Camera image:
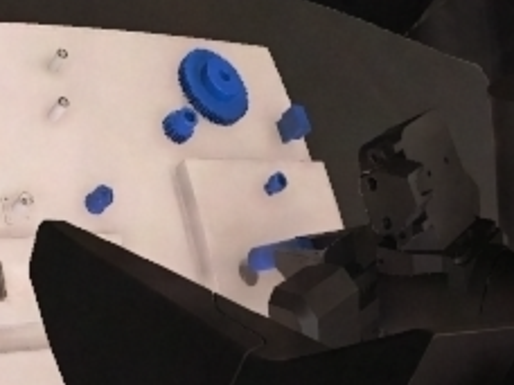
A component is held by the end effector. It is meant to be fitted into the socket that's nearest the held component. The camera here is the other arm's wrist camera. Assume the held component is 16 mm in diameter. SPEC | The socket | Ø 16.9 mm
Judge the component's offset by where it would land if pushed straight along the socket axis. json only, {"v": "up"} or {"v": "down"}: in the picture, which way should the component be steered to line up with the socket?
{"v": "down"}
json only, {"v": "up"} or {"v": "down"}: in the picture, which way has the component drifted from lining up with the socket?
{"v": "up"}
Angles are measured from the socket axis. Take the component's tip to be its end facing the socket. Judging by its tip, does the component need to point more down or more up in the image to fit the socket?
down
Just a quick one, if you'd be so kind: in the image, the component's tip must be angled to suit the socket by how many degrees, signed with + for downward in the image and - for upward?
+12°
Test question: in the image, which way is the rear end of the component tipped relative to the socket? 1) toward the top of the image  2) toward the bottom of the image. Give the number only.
2
